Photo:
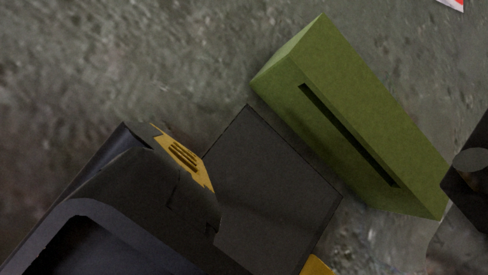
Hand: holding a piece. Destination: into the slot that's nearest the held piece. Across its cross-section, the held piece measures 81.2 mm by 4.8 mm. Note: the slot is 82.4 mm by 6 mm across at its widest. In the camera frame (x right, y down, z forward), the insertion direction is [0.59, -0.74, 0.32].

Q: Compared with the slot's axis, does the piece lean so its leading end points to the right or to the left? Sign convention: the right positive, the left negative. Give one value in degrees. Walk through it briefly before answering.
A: Leading end at (296, 153)
50 mm back along its center line: (244, 229)
If it were straight, that would be at (244, 229)
The difference has a component of 0.4 px to the left
At about 2.02 px/mm, that's 0.4 / 2.02 = 0.2 mm
Its back end leans asin(0.2 / 50) = 0° that way
Final answer: 0
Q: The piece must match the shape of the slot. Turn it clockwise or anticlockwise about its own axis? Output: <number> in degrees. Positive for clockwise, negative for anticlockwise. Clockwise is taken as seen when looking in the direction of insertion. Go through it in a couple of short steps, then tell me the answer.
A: Across its leading end, its midline runs from (245, 104) to (340, 196)
Matched to the slot, that would run from (245, 104) to (341, 196)
So it's rolled about 1° clockwise
Final answer: -1
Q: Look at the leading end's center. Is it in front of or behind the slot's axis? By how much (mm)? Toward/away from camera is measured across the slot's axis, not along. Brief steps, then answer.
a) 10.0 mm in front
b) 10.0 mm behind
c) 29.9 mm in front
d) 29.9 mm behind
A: Leading end at (296, 153), slot at (351, 139)
Gap along the axis ≈ 19.3 mm
Pushed straight in, it lands at (313, 128)
Its miss has a component of 9.3 px away from the viewer
Scale that way ≈ 0.93 px/mm
Offset = 9.3 / 0.93 = 10.0 mm
Final answer: b
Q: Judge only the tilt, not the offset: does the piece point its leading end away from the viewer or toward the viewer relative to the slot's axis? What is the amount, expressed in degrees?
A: 1° toward
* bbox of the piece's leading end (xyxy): [243, 103, 343, 196]
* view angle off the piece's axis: 69°
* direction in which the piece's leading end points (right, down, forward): [0.59, -0.75, 0.30]
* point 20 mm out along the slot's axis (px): (334, 169)
